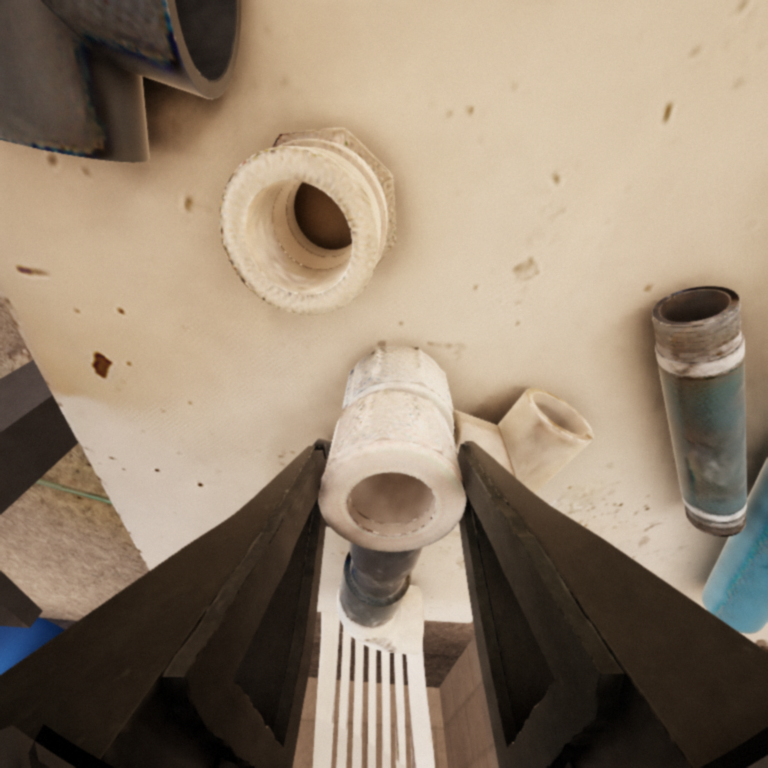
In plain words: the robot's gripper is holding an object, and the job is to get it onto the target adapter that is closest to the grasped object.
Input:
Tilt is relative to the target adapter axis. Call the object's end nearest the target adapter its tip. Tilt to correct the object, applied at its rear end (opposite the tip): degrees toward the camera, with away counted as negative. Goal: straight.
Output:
-5.6°
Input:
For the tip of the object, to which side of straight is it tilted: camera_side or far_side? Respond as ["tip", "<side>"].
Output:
["tip", "far_side"]
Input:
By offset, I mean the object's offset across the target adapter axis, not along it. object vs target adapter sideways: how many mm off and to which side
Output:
1.7 mm, left
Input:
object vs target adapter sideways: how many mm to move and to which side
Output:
1.7 mm, right
